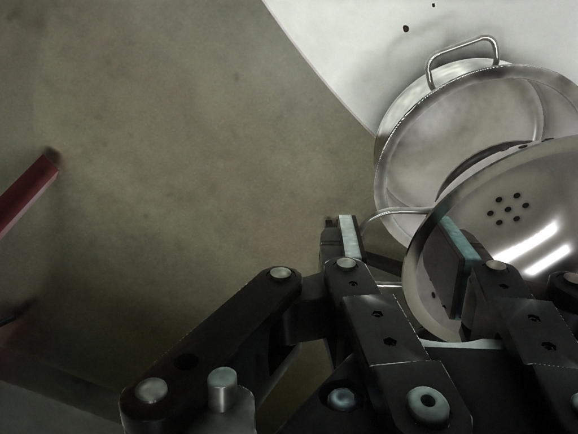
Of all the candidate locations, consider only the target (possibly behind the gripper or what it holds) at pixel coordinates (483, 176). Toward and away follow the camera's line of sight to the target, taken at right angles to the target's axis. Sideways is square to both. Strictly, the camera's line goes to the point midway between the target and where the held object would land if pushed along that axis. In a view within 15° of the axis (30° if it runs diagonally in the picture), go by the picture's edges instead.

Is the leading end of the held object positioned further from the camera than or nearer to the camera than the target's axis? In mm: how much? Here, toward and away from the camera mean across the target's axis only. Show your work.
Leading end at (501, 199), target at (483, 176)
Gap along the axis ≈ 17.9 mm
Pushed straight in, it lands at (484, 179)
Its miss has a component of 3.0 px further from the camera
Scale that way ≈ 1.77 px/mm
Offset = 3.0 / 1.77 = 1.7 mm
Answer: 1.7 mm further
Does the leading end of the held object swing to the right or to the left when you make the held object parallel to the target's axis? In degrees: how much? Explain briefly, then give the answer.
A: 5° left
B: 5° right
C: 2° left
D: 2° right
Leading end at (501, 199)
30 mm back along its center line: (533, 245)
If it were straight, that would be at (535, 242)
The difference has a component of 3.4 px to the left
At about 2.94 px/mm, that's 3.4 / 2.94 = 1.2 mm
Its rear end leans asin(1.2 / 30) = 2° that way, so its leading end points to the right
Answer: C
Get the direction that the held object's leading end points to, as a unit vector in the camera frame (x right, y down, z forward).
[0.00, -0.59, 0.81]
